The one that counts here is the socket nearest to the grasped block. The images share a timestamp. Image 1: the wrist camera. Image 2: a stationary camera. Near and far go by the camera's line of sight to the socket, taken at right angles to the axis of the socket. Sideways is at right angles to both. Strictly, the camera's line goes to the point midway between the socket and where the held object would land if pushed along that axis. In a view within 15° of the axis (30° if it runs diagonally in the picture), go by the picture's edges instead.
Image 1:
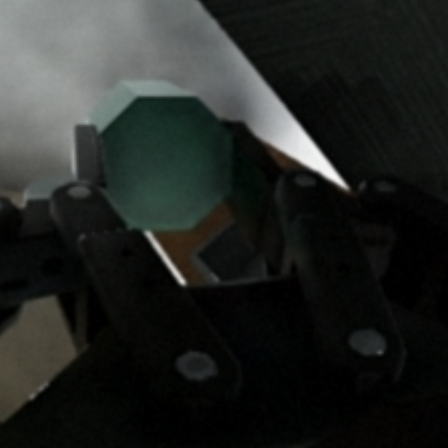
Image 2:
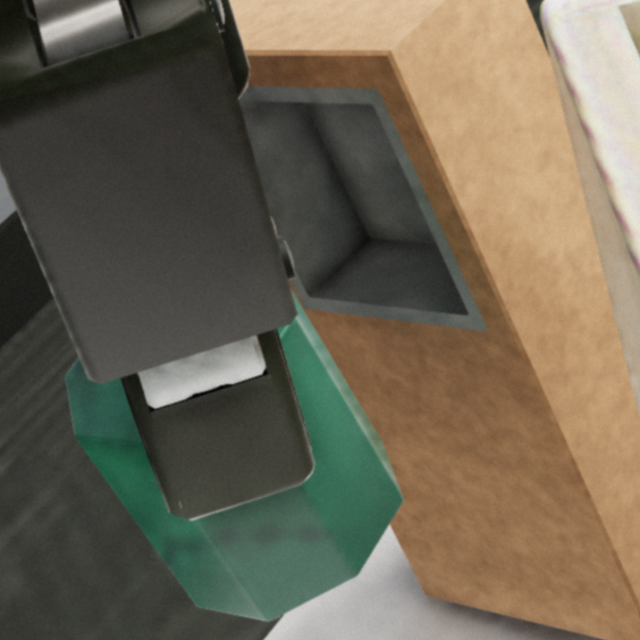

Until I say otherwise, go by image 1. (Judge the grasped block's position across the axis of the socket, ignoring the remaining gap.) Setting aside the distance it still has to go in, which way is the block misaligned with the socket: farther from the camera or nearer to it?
Farther
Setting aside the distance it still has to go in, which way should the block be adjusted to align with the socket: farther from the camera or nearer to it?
Nearer
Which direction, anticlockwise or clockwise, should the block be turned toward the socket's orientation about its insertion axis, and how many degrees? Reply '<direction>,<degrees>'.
anticlockwise,3
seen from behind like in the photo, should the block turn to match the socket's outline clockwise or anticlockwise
anticlockwise
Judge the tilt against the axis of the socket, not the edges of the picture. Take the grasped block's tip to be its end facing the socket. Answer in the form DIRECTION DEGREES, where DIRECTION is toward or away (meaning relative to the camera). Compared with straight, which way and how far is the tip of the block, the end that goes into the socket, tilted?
toward 7
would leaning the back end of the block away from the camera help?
no
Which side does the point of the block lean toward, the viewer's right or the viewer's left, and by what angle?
The viewer's right, 6°
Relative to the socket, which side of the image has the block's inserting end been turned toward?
Right
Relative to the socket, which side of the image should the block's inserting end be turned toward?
Left
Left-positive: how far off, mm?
7.2 mm
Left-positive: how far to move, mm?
-7.2 mm
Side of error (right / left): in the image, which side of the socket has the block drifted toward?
Left
